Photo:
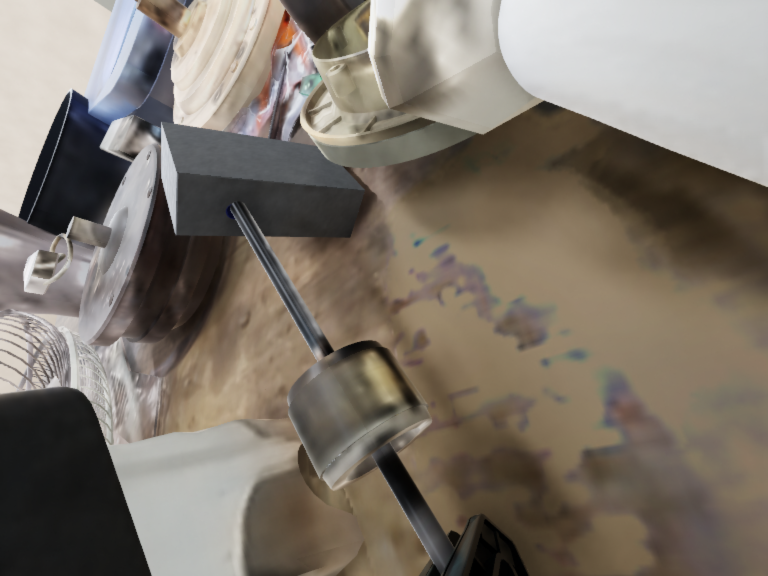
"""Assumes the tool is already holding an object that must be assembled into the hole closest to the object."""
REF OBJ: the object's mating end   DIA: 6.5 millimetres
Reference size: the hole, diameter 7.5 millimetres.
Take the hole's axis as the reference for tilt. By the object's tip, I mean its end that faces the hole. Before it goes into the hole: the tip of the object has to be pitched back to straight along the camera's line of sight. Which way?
Away from the lens
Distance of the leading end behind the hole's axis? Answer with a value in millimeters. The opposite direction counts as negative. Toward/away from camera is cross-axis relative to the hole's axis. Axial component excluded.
-7
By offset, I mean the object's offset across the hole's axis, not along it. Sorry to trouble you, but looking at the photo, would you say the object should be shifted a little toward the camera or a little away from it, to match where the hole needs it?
away
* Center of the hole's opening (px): (235, 211)
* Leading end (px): (236, 205)
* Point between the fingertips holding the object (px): (474, 543)
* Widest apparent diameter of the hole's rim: 17 px
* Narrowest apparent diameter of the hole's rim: 14 px
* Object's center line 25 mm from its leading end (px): (258, 243)
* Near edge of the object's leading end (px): (234, 200)
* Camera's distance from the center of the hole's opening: 19.5 cm
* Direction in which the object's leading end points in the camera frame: [-0.54, -0.71, 0.46]
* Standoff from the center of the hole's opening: 8 mm
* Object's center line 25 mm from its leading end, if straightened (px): (251, 236)
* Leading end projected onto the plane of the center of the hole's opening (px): (232, 197)
